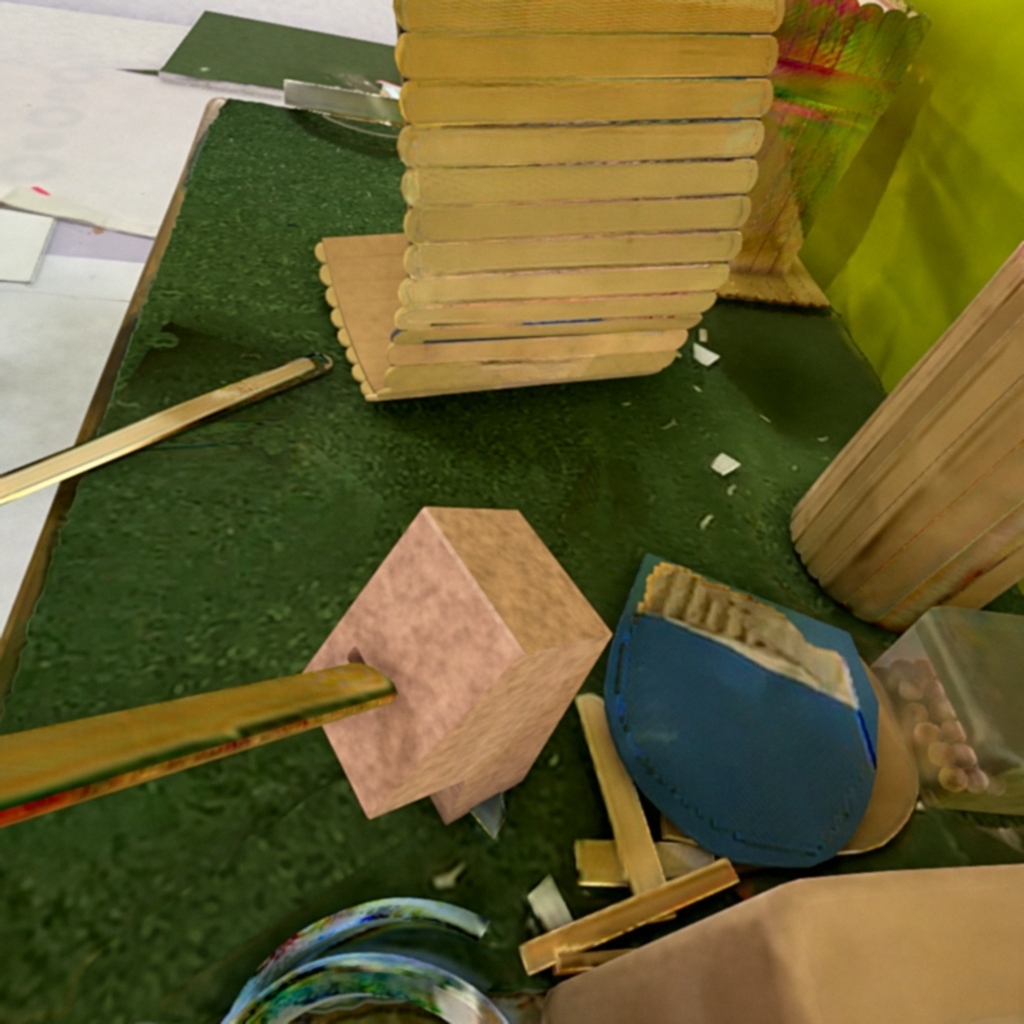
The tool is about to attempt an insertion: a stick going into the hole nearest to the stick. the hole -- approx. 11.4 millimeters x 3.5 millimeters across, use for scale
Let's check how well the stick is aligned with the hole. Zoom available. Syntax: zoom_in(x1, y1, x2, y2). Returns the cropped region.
zoom_in(60, 500, 470, 910)
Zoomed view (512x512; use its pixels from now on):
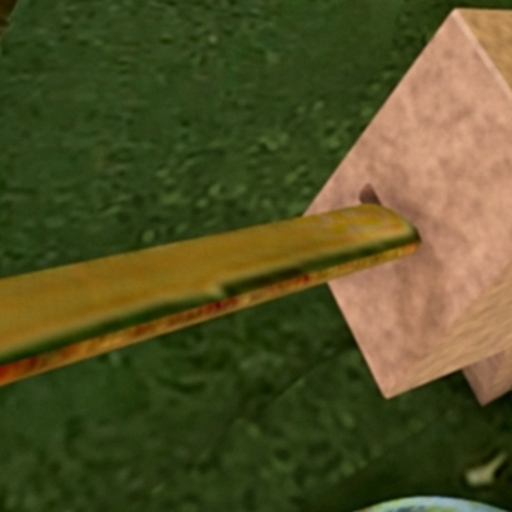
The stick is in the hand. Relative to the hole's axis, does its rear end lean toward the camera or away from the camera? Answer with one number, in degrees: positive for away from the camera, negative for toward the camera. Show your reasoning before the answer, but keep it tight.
Leading end at x=405, y=223
30 mm back along its center line: x=227, y=270
If it were straight, that would be at x=182, y=272
The difference has a component of 36.5 px toward the camera
At about 5.21 px/mm, that's 36.5 / 5.21 = 7.0 mm
Its rear end leans asin(7.0 / 30) = 13° that way, so its leading end points away from the camera
So: -13
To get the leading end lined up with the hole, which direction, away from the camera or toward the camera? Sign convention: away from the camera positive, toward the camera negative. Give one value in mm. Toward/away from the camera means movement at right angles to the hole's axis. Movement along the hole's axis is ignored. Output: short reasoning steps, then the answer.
Leading end at x=405, y=223, hole at x=381, y=221
Gap along the axis ≈ 2.7 mm
Pushed straight in, it lands at x=421, y=220
Its miss has a component of 39.9 px toward the camera
Scale that way ≈ 4.9 px/mm
Offset = 39.9 / 4.9 = 8.1 mm
So: 8.1
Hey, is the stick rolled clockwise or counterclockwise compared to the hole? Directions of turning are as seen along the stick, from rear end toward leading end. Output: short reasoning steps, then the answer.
Across its leading end, its midline runs from x=403, y=229 to x=408, y=217
Matched to the hole, that would run from x=401, y=228 to x=410, y=219
So it's rolled about 19° counterclockwise
So: Counterclockwise
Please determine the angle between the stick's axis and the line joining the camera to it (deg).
36°
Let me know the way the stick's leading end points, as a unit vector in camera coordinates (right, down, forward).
[0.42, 0.06, 0.90]
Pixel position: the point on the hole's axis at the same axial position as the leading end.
x=365, y=224
